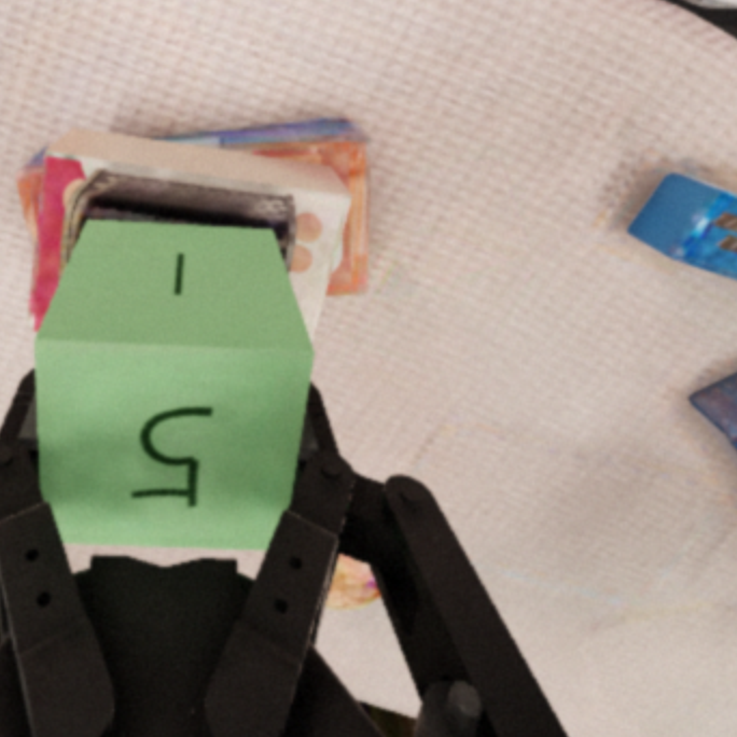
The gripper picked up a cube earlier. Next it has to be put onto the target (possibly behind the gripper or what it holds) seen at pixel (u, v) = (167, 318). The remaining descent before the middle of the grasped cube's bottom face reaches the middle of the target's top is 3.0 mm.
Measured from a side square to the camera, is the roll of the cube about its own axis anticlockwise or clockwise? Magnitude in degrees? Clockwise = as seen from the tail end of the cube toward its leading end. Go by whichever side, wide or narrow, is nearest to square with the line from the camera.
clockwise, 0.7°
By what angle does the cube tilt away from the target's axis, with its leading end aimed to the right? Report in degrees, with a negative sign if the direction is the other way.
-3.3
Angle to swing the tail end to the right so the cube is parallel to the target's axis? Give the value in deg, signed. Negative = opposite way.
-3.3
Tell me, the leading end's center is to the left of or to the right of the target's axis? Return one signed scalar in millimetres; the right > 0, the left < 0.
2.5
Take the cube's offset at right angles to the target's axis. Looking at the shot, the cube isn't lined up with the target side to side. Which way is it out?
Right
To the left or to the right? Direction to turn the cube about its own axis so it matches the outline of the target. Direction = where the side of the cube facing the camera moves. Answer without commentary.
right
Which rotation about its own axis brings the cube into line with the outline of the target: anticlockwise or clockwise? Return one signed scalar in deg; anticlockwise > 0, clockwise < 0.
-3.8
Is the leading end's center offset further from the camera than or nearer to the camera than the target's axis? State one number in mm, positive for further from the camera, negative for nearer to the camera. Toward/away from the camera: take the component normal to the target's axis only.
-8.9
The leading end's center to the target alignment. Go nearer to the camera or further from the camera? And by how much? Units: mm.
further, 8.9 mm
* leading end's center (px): (175, 304)
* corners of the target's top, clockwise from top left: (62, 213), (295, 246), (261, 412), (51, 382)
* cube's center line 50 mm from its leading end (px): (171, 400)
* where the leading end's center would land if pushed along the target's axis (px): (176, 299)
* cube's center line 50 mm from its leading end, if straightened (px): (162, 397)
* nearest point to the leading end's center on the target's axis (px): (166, 322)
